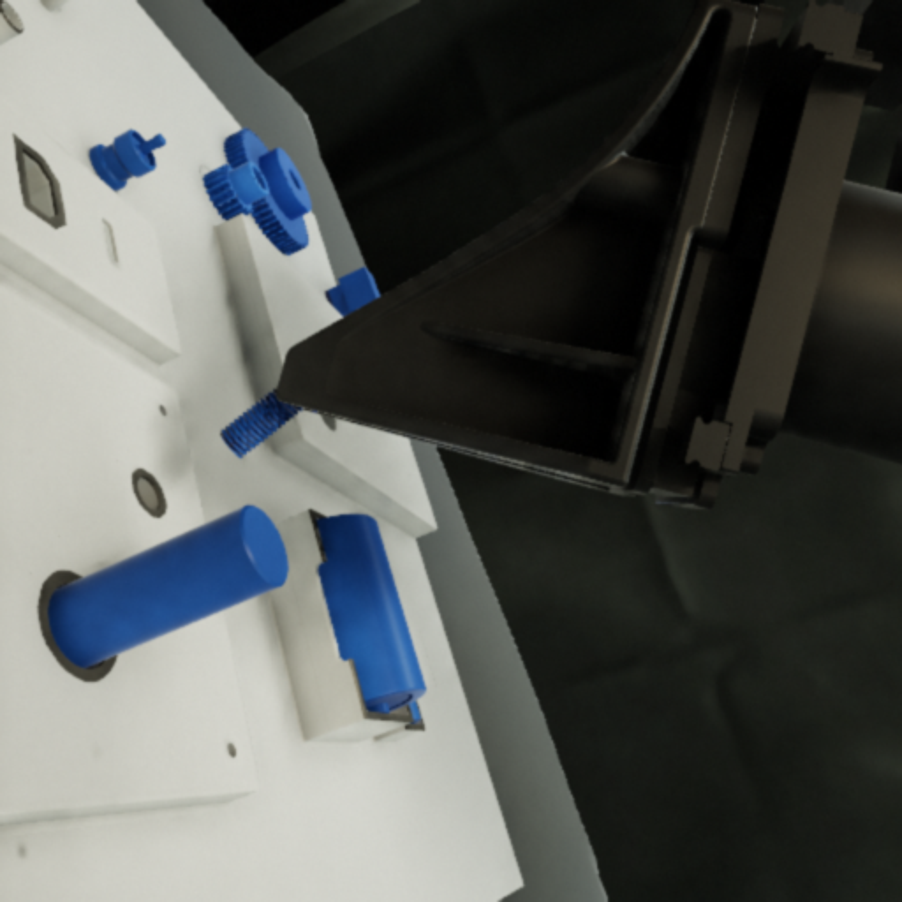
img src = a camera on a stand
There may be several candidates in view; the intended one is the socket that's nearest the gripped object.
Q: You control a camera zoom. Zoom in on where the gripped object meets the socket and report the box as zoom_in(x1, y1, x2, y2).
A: zoom_in(80, 330, 360, 610)
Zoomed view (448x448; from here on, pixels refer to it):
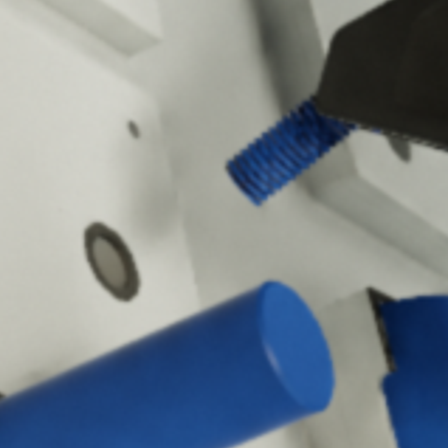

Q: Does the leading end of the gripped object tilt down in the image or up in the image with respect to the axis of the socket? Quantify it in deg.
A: down, 13°

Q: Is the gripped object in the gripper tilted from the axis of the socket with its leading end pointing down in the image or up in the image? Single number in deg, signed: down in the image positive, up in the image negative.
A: 13

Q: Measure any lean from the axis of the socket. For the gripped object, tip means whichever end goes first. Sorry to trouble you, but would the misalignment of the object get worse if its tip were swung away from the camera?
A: No
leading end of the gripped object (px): [242, 184]
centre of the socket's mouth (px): [112, 261]
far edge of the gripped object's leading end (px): [248, 182]
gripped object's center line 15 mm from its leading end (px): [322, 121]
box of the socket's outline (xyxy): [93, 234, 130, 289]
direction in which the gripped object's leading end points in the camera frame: [-0.79, 0.62, 0.01]
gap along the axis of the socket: 23.7 mm
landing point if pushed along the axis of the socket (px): [106, 246]
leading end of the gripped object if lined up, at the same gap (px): [248, 200]
